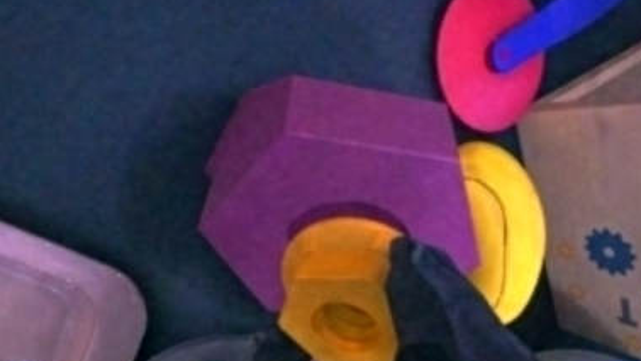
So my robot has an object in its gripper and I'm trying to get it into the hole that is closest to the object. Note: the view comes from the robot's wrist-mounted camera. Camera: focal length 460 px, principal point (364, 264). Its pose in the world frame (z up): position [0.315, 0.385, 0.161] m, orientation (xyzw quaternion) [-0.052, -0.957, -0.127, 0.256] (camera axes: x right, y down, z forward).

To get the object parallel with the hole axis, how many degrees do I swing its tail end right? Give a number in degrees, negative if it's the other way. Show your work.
Leading end at (361, 284)
10 mm back along its center line: (348, 318)
If it were straight, that would be at (361, 324)
The difference has a component of 13.2 px left
At about 5.08 px/mm, that's 13.2 / 5.08 = 2.6 mm
Its tail end leans asin(2.6 / 10) = 15° that way, so its leading end points right
Answer: 15
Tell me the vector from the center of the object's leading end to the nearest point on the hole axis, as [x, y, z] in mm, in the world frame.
[-1.7, 15.8, -11.4]
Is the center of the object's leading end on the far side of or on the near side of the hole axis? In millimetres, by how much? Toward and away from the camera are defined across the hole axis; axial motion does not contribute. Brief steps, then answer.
Leading end at (361, 284), hole at (347, 249)
Gap along the axis ≈ 27.5 mm
Pushed straight in, it lands at (359, 197)
Its miss has a component of 51.4 px to the near side
Scale that way ≈ 2.67 px/mm
Offset = 51.4 / 2.67 = 19.3 mm
Answer: near side, 19.3 mm
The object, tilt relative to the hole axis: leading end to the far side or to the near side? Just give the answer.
far side
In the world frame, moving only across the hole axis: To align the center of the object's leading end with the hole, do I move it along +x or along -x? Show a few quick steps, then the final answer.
Move right ≈ -3.3 mm, along [-0.88, 0.04, 0.48]
Move to the far side ≈ 19.3 mm, along [-0.24, 0.83, -0.51]
x: -3.3 × -0.88 + 19.3 × -0.24 = -1.7 mm
Answer: -x
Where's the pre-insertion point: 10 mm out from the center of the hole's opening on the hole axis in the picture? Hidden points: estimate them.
(347, 277)
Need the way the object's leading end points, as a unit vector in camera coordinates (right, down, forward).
[0.24, -0.62, 0.75]
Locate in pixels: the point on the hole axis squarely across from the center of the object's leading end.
(346, 333)
